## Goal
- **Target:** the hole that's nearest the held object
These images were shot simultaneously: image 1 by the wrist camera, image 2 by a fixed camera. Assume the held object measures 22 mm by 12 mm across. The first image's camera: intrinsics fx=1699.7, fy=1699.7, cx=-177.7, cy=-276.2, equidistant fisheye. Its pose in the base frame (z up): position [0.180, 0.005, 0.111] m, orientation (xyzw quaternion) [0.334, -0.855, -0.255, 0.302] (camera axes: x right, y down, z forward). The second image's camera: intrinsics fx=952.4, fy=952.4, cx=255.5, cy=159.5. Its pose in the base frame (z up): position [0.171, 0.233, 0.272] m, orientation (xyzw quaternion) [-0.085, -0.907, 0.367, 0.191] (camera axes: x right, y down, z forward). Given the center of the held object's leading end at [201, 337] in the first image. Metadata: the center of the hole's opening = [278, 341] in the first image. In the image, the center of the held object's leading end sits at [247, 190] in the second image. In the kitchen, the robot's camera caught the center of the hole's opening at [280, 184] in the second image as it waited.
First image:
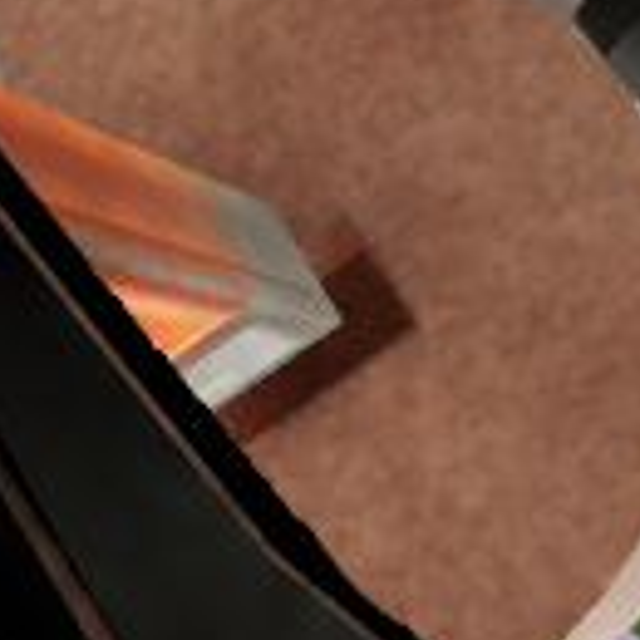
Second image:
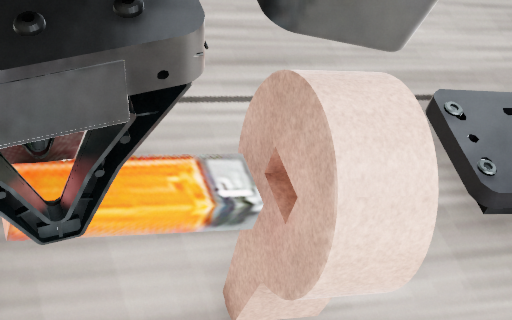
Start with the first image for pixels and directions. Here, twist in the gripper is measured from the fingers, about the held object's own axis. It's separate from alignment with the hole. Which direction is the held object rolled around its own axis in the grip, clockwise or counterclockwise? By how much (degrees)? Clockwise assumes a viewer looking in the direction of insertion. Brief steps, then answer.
Across its leading end, its midline runs from [99, 408] to [306, 262]
Square in the fingers, that would run from [99, 407] to [307, 263]
So it's rolled about 1° counterclockwise
=> counterclockwise, 1 deg
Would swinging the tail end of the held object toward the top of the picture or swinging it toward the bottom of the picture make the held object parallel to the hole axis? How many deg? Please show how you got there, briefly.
Leading end at [201, 337]
10 mm back along its center line: [148, 325]
If it were straight, that would be at [149, 322]
The difference has a component of 3.1 px toward the bottom of the picture
At about 12.67 px/mm, that's 3.1 / 12.67 = 0.2 mm
Its tail end leans asin(0.2 / 10) = 1° that way, so its leading end points toward the top of the picture
=> up, 1 deg
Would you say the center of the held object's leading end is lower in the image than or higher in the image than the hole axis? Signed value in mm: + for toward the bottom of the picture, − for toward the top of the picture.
1.6
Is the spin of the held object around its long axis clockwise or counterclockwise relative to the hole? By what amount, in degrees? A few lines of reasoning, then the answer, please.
Across its leading end, its midline runs from [99, 408] to [306, 262]
Matched to the hole, that would run from [100, 408] to [306, 262]
So it's rolled about 0°
=> 0 deg
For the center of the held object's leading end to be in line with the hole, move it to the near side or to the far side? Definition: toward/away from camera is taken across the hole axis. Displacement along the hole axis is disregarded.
near side
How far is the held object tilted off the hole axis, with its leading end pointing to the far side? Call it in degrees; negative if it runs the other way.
0
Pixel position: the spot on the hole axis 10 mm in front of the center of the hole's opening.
[234, 327]
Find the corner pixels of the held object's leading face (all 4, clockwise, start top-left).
[70, 350], [271, 205], [342, 321], [130, 466]
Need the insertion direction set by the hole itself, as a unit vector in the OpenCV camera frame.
[0.59, 0.42, 0.69]
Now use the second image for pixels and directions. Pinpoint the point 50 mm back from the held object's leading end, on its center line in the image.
[95, 195]
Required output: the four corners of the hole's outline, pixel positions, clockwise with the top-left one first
[275, 146], [297, 197], [285, 224], [264, 173]
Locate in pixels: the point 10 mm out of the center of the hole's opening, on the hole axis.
[252, 185]
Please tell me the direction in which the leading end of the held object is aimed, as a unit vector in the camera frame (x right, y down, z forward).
[0.90, -0.01, 0.43]
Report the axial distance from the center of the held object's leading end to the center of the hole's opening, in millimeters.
12.5 mm
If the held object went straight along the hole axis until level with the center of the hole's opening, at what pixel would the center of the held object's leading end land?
[282, 189]
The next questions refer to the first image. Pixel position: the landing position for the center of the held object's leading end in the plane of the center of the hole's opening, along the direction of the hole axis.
[259, 354]
